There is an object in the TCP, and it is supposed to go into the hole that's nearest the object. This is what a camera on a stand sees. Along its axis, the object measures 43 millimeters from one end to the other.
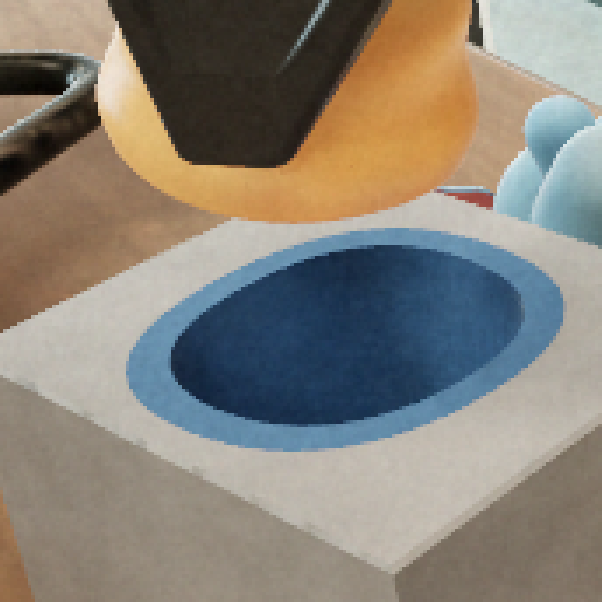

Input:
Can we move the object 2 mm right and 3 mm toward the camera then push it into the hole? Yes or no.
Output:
No. That move goes the wrong way. Tilt the object's rear end 10° left and 8° away from the camera, pivoting on its leading end. Move the object 2 mm right and 3 mm away from the camera. Then push it straight in.
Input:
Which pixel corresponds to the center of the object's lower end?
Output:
(294, 135)
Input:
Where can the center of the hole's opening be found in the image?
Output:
(351, 328)
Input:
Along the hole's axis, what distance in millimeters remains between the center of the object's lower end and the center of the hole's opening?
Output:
27 mm
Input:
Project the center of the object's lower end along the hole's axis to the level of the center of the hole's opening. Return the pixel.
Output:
(335, 345)
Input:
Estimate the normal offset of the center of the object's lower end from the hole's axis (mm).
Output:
4 mm
